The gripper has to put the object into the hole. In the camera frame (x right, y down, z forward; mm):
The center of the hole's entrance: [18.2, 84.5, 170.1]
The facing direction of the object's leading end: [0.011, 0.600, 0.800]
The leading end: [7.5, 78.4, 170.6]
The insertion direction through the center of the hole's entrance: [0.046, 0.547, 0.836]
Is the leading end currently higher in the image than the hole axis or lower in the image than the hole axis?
higher
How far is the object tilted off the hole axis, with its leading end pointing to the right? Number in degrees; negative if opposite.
-2
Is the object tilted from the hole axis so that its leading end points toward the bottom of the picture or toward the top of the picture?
down
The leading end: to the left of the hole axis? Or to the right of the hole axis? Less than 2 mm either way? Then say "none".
left
